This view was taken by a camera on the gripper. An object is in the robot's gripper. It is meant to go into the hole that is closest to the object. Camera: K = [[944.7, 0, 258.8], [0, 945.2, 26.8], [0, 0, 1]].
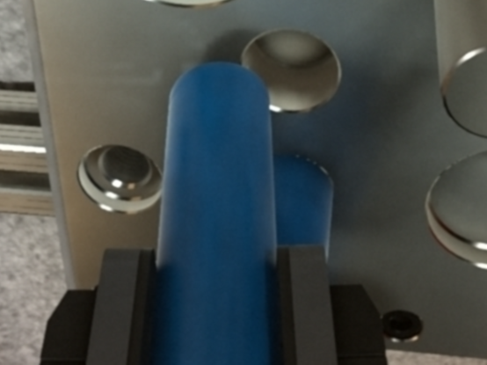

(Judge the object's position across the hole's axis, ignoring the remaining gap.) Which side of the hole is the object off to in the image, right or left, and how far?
Left, 11.5 mm
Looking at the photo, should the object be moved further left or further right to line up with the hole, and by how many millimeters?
Further right, 11.5 mm
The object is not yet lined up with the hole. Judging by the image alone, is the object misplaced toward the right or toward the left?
Toward the left
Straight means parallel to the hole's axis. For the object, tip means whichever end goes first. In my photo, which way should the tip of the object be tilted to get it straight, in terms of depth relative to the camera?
Away from the camera
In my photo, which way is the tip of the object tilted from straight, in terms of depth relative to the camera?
Toward the camera
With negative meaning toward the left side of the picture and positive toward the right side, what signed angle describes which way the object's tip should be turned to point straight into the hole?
+10°
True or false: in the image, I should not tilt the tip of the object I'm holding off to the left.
True
